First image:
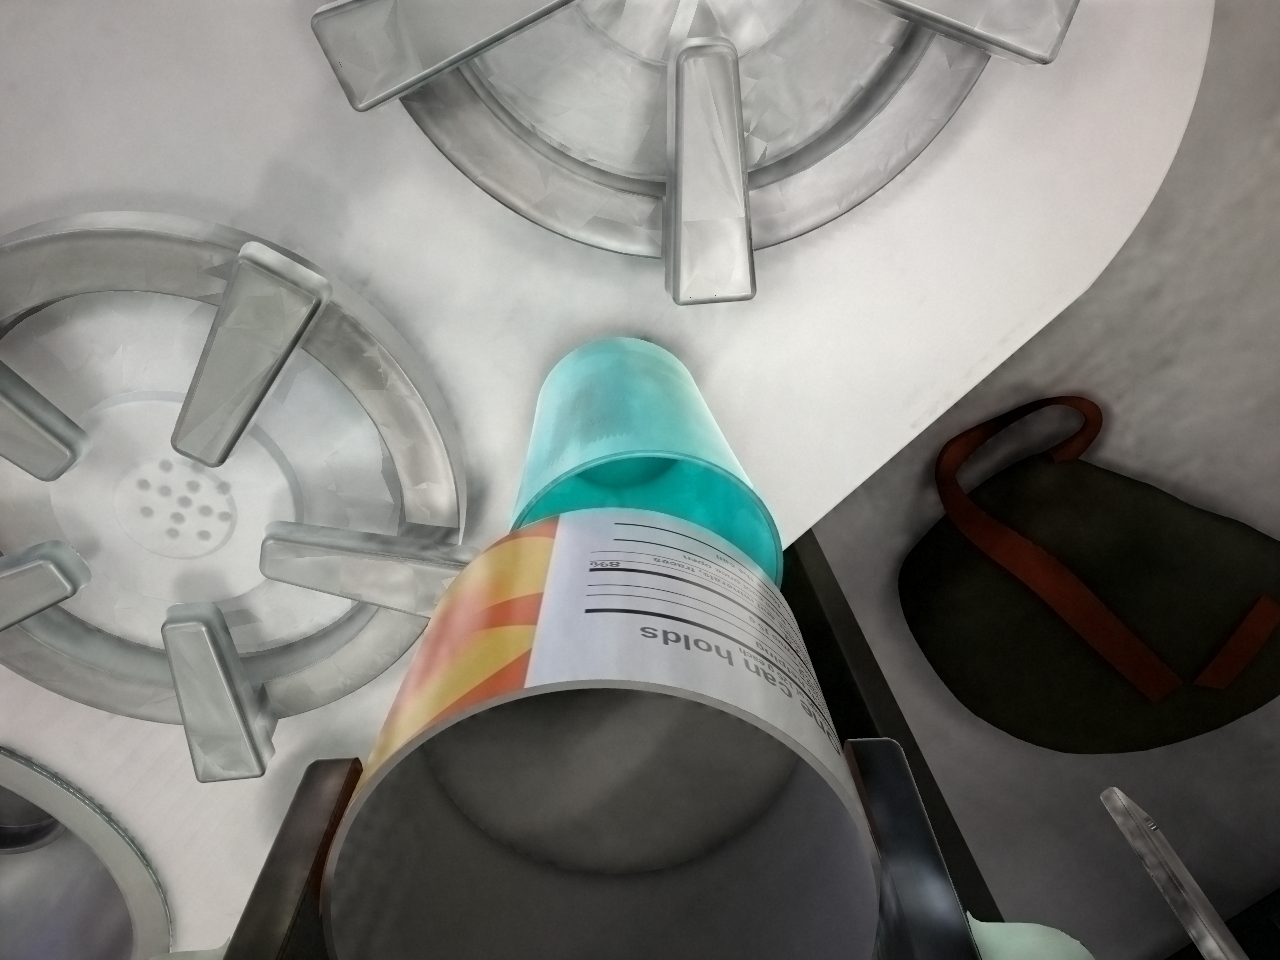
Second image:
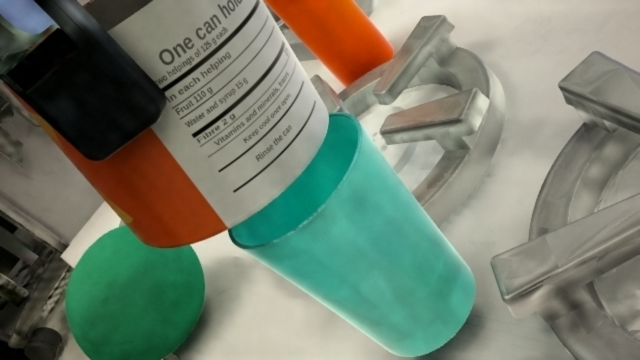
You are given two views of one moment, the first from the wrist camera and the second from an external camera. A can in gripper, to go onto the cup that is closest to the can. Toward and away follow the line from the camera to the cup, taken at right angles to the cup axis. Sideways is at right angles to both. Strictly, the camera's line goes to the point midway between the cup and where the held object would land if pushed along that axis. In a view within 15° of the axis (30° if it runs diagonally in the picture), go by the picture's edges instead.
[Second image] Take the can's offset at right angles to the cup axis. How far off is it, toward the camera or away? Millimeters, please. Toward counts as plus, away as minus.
-12.5 mm
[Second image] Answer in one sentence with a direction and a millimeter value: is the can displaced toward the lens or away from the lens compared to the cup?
It is displaced 12.5 mm away from the lens.
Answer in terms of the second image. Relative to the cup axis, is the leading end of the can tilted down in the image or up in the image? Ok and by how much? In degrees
11 deg down
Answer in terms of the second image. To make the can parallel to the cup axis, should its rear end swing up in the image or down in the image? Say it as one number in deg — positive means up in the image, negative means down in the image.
-11
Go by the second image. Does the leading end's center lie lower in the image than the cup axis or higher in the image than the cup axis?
lower
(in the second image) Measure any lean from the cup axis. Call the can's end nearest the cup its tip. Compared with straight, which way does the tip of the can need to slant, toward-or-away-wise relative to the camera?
Toward the camera
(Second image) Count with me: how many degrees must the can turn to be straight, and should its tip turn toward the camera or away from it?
2 degrees, toward the camera.
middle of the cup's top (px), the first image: (643, 579)
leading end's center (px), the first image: (613, 686)
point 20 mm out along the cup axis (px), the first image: (654, 653)
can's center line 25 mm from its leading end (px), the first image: (610, 774)
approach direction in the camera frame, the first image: [-0.08, -0.47, 0.88]
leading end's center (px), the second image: (231, 168)
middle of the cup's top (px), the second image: (290, 176)
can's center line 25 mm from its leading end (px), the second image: (181, 99)
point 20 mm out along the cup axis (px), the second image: (242, 129)
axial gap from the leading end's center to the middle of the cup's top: 9.6 mm
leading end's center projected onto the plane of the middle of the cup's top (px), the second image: (253, 188)
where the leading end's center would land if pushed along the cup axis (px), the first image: (610, 650)
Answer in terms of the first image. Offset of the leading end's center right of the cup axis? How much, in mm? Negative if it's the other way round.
-7.1
